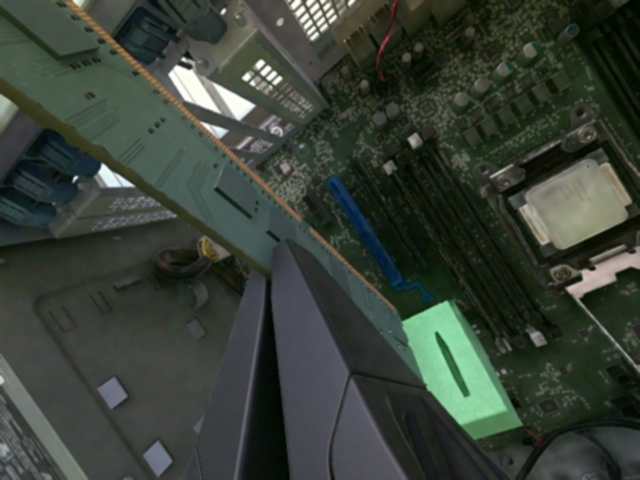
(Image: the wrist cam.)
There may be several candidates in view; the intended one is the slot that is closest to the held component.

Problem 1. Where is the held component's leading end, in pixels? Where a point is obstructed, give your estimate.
[409, 344]
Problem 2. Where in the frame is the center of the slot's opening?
[450, 361]
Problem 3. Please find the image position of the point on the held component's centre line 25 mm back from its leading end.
[376, 316]
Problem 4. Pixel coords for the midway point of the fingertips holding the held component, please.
[286, 256]
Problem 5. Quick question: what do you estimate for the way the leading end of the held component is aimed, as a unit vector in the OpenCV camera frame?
[0.61, 0.57, 0.55]
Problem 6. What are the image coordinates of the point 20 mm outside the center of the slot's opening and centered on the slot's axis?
[435, 346]
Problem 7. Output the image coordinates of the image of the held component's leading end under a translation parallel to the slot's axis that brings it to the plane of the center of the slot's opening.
[449, 378]
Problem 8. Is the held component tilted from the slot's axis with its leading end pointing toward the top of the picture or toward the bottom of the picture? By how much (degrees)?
0.7° down
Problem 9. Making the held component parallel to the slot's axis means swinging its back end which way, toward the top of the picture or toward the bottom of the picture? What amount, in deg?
0.7° down
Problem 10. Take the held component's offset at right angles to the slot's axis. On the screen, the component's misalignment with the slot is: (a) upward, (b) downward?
(b) downward
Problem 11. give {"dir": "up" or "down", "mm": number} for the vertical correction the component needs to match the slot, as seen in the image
{"dir": "up", "mm": 7.4}
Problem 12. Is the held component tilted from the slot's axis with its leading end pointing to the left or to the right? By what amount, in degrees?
0.8° right
